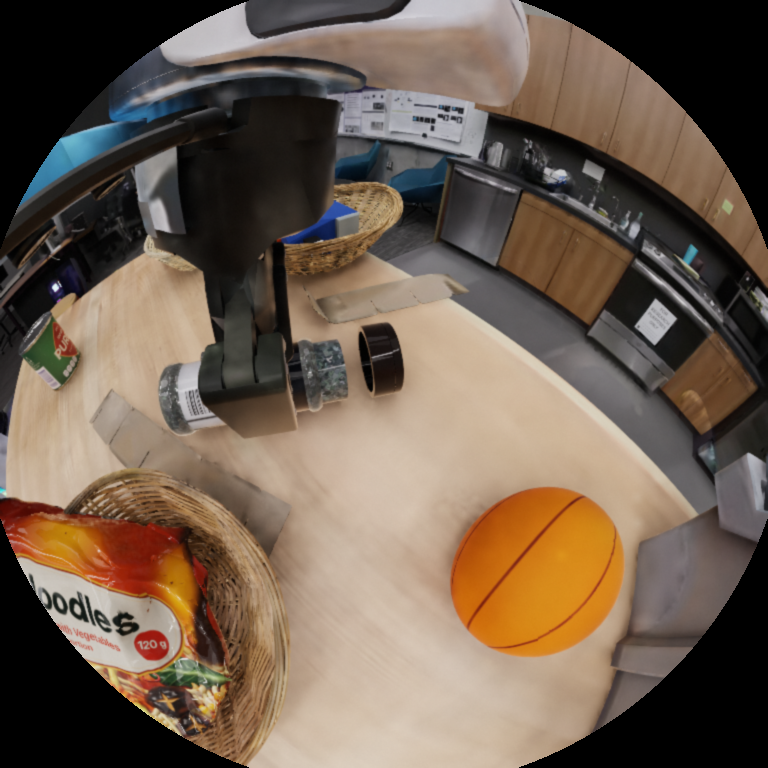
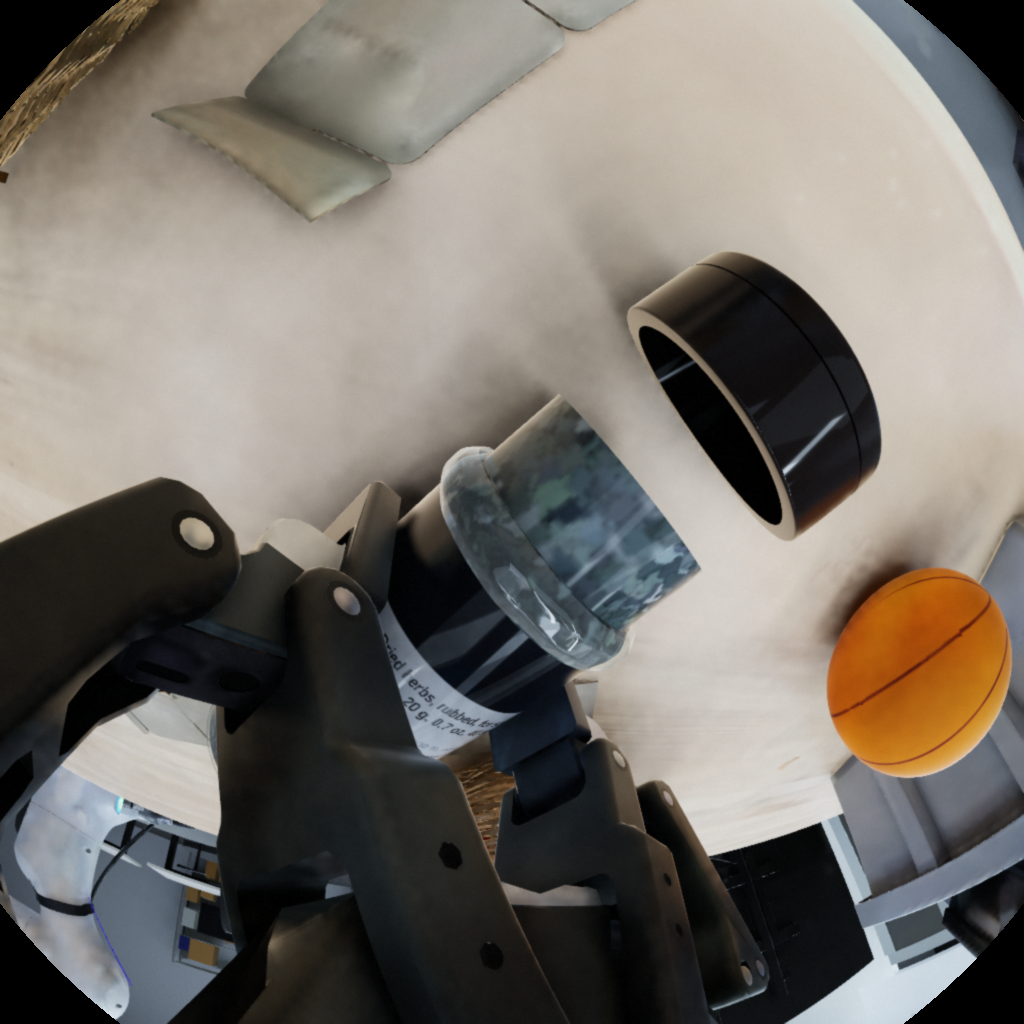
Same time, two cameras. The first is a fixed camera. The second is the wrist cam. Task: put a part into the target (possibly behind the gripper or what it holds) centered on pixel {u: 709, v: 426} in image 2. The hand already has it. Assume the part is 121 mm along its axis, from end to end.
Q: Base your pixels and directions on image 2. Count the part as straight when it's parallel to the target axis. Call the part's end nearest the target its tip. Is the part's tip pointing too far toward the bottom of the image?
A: No
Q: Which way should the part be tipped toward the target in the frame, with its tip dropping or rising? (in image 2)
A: dropping
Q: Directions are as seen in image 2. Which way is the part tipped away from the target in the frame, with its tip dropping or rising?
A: rising
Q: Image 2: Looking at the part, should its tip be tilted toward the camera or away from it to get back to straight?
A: toward
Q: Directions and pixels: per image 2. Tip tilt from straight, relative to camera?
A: 3° away from the camera.
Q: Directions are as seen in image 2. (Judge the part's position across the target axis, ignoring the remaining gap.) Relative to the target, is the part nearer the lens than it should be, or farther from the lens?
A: Farther
